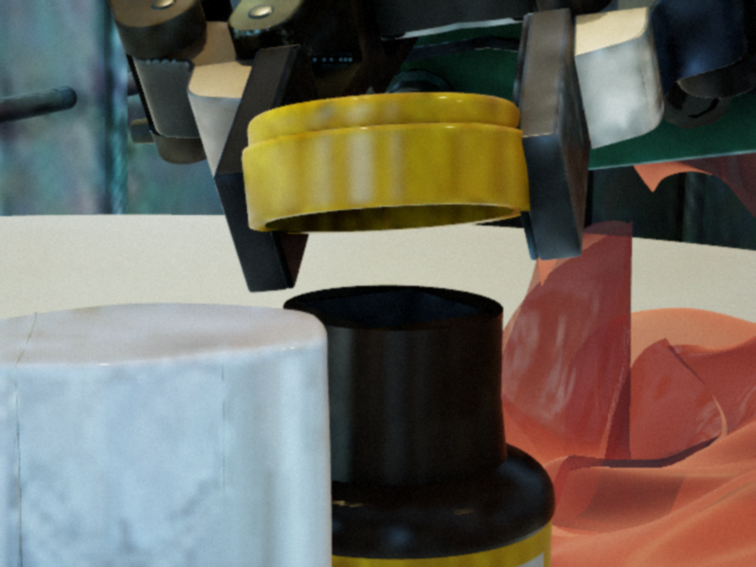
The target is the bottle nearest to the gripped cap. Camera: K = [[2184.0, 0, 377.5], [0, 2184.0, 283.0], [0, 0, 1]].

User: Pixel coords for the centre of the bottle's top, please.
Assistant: [392, 306]
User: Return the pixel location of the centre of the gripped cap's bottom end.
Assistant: [389, 219]
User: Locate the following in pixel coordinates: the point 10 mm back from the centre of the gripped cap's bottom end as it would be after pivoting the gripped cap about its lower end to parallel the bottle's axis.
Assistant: [389, 149]
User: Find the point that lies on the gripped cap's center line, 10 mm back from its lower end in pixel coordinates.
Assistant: [385, 149]
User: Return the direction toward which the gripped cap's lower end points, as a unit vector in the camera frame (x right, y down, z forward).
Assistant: [0.06, 1.00, -0.06]
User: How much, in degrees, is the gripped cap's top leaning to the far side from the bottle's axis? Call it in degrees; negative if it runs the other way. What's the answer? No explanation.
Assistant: 15
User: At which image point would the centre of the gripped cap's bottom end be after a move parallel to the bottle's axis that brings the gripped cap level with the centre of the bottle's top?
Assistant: [389, 305]
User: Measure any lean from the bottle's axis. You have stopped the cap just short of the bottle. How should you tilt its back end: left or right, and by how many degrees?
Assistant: Right, 4°
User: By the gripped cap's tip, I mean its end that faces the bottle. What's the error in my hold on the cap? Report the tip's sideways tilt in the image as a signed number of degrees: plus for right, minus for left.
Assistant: 4°
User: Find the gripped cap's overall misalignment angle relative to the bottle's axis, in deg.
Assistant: 16
